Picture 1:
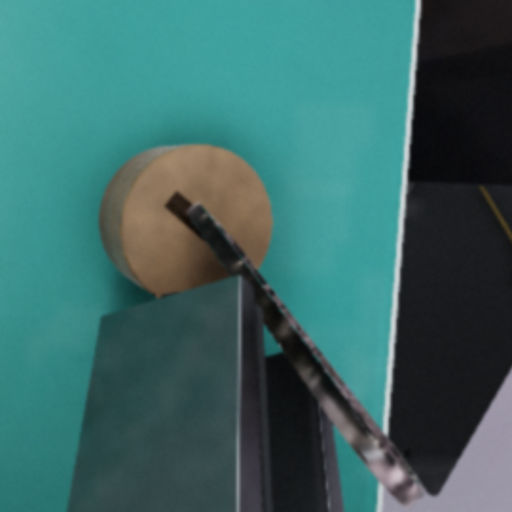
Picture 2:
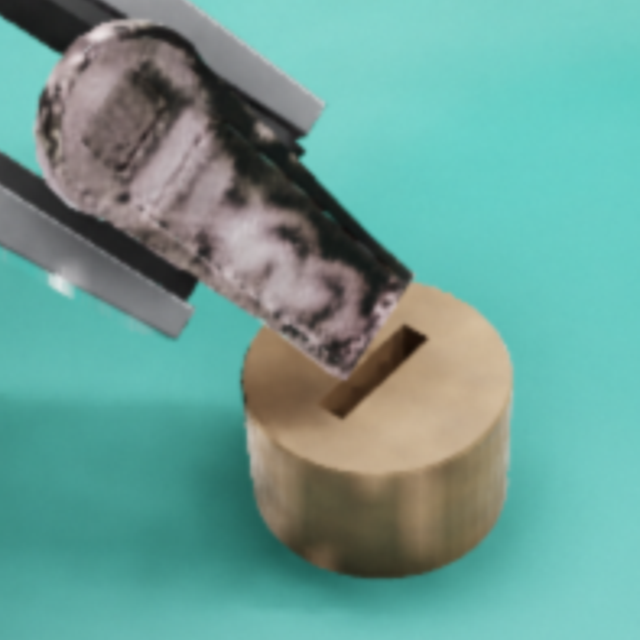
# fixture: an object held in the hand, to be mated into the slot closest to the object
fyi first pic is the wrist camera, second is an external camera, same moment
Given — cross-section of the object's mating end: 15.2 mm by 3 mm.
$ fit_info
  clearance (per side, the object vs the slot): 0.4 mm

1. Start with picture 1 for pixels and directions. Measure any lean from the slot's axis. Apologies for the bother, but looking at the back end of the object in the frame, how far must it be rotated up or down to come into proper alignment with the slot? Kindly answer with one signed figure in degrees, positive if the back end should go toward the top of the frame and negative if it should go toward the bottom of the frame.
+26°

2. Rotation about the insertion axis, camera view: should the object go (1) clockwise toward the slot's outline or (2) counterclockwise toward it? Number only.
2

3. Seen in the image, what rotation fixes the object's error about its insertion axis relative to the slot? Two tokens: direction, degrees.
anticlockwise 3

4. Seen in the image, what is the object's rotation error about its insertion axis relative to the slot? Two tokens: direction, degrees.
clockwise 3

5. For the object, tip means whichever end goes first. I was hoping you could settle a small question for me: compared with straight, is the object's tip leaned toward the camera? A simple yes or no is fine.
Yes
